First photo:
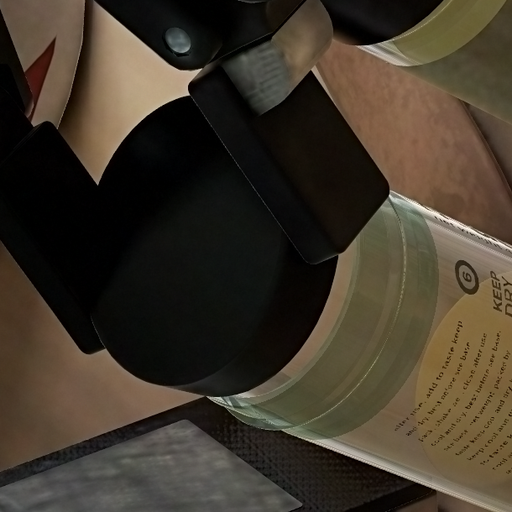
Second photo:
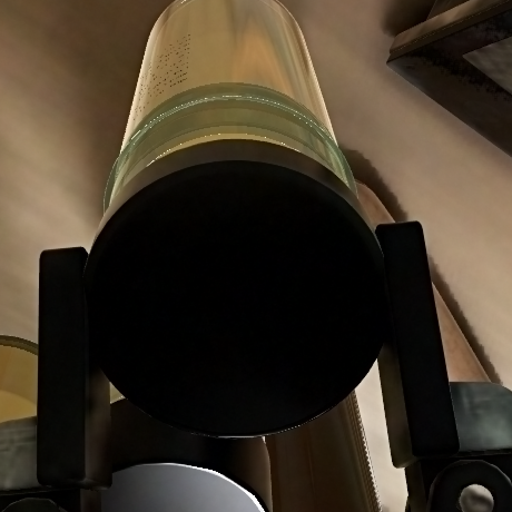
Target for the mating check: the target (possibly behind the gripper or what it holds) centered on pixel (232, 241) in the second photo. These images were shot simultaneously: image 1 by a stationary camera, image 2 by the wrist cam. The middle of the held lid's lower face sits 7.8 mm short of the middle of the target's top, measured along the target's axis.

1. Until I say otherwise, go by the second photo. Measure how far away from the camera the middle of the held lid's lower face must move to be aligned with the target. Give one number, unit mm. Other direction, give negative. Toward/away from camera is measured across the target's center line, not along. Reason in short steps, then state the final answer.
The second photo: leading end at (235, 280), target at (232, 241)
The first photo: leading end at (232, 250), target at (265, 280)
Let g be the gap along the axis, d the offset away from the second photo's camera, and s the offset to the right in the second photo
s ≈ 0.4 mm
In the second photo it looks 6.8 mm out along the axis: 0.51 g + 0.86 d = 6.8
In the first photo it looks 7.2 mm out along the axis: 0.76 g + 0.32 d + 0.56 s = 7.2
Solving: g = 7.8 mm, d = 3.3 mm
=> -3.3

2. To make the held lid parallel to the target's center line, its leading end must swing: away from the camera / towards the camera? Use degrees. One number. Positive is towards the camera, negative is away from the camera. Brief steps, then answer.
If it were straight, the held lid would be seen about 33° from end-on
It's seen about 25° from end-on
Its back end leans 33 - 25 = 8° towards the camera, so its leading end points away from the camera
=> 8

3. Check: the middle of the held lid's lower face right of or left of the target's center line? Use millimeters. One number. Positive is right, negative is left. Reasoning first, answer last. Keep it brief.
Leading end at (235, 280), target at (232, 241)
Gap along the axis ≈ 7.8 mm
Pushed straight on, it lands at (235, 257)
Its miss has a component of 2.1 px right
Scale that way ≈ 5.47 px/mm
Offset = 2.1 / 5.47 = 0.4 mm
=> 0.4

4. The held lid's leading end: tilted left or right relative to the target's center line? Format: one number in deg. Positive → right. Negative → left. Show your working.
Leading end at (235, 280)
10 mm back along its center line: (236, 305)
If it were straight, that would be at (237, 313)
The difference has a component of 0.6 px left
At about 6.08 px/mm, that's 0.6 / 6.08 = 0.1 mm
Its back end leans asin(0.1 / 10) = 1° that way, so its leading end points right
=> 1
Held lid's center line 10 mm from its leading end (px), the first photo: (191, 240)
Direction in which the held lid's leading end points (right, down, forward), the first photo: [0.71, 0.17, 0.69]
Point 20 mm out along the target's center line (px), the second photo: (234, 305)
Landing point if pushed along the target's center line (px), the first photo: (264, 263)
